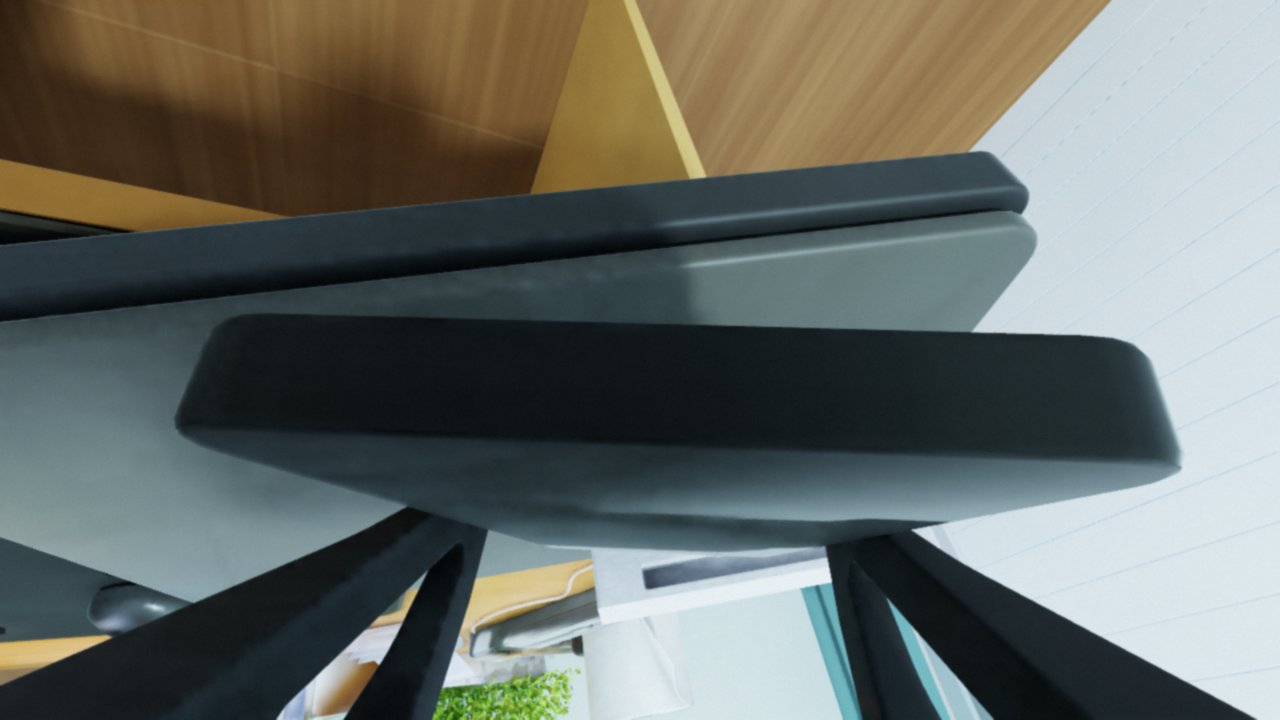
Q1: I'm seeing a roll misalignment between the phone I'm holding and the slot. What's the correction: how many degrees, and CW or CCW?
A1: 12° CCW
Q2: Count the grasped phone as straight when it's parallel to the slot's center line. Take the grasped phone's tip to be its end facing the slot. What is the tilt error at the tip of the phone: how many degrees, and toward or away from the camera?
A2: 14° away from the camera
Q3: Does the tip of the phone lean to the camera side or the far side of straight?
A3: It leans to the far side, by 14°.
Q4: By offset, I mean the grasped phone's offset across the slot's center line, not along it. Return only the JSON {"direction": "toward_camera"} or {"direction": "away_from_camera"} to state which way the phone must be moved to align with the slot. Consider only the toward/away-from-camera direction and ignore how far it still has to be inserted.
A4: {"direction": "away_from_camera"}
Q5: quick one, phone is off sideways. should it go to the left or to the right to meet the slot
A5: to the right
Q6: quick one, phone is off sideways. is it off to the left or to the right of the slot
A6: to the left
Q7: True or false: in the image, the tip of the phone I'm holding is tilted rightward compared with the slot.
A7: False
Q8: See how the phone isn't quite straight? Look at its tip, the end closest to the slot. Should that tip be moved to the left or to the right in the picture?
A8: Right
